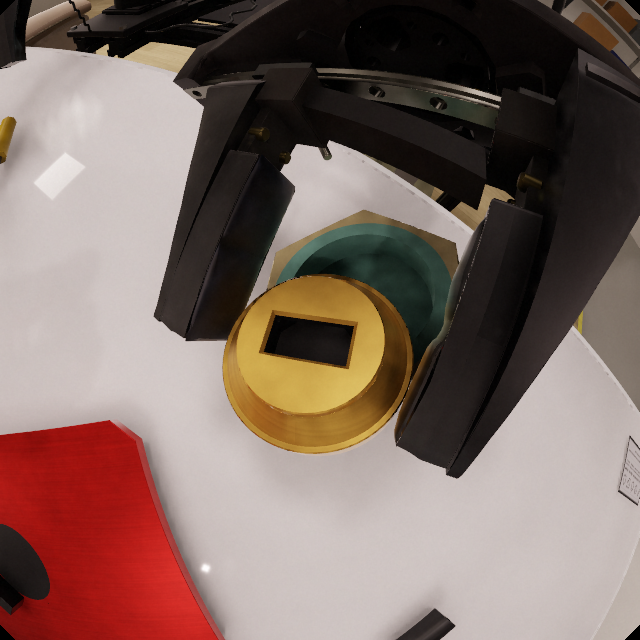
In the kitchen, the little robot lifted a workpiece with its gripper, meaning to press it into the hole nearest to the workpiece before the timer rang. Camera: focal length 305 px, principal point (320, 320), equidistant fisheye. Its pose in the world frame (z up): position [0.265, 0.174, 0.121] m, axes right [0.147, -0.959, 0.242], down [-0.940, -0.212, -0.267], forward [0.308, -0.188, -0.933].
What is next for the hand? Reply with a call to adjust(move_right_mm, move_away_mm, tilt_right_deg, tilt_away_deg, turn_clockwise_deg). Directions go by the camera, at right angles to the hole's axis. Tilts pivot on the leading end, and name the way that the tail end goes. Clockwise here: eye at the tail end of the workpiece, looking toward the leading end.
adjust(17.9, 20.1, -7, 2, 0)
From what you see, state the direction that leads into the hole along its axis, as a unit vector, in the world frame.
[-0.13, -0.50, -0.86]
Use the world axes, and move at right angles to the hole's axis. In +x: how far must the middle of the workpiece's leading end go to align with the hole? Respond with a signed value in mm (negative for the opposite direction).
26.2
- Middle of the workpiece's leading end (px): (319, 367)
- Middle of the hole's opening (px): (358, 290)
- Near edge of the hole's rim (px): (391, 354)
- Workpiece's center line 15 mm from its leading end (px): (309, 342)
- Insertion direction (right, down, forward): [0.25, 0.45, 0.85]
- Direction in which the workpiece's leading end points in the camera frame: [0.13, 0.48, 0.87]
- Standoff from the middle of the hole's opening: 6.6 mm
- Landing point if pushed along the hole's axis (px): (325, 375)
